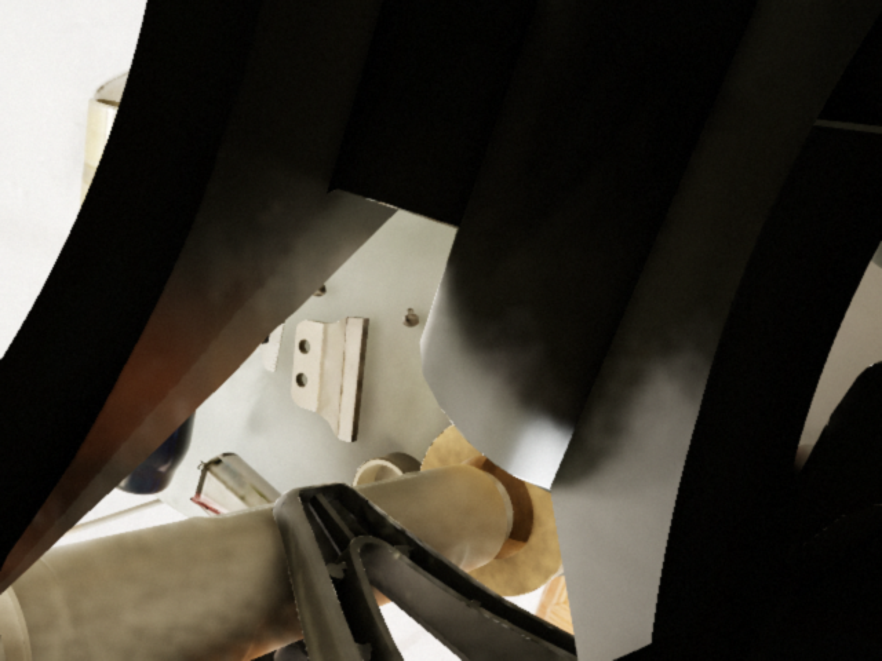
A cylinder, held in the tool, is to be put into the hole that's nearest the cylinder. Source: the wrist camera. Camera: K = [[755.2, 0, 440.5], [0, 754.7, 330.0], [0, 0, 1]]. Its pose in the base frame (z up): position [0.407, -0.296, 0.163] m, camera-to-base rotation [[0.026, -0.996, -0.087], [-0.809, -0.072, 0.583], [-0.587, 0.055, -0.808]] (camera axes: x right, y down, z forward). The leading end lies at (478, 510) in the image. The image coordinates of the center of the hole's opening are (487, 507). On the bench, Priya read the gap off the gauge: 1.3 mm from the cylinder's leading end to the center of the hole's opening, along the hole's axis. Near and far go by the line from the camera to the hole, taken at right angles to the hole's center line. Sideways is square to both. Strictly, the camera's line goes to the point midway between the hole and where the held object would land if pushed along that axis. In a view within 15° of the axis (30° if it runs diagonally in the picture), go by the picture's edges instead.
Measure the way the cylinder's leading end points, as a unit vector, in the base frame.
[-0.08, -0.01, -1.00]

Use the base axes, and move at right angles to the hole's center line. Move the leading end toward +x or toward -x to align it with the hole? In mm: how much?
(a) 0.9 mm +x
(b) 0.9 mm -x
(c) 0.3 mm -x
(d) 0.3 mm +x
a

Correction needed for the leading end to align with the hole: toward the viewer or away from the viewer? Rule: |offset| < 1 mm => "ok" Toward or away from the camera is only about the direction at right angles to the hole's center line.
toward

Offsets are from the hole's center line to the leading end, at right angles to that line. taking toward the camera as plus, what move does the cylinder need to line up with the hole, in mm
+1.9 mm

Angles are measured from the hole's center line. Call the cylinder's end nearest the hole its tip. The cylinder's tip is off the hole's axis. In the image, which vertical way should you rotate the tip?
Up

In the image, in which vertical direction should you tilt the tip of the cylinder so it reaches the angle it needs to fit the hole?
Up

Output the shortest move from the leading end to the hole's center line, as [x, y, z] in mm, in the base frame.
[0.9, -1.7, 0.0]

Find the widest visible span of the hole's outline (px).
106

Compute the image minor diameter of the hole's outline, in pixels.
83

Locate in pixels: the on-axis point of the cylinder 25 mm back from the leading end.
(410, 531)

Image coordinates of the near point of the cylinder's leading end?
(510, 496)

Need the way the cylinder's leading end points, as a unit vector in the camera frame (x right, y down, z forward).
[0.59, 0.02, 0.81]

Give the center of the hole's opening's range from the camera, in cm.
17.9 cm

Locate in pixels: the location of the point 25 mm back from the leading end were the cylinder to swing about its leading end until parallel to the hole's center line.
(411, 541)

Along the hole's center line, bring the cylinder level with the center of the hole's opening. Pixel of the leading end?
(481, 509)
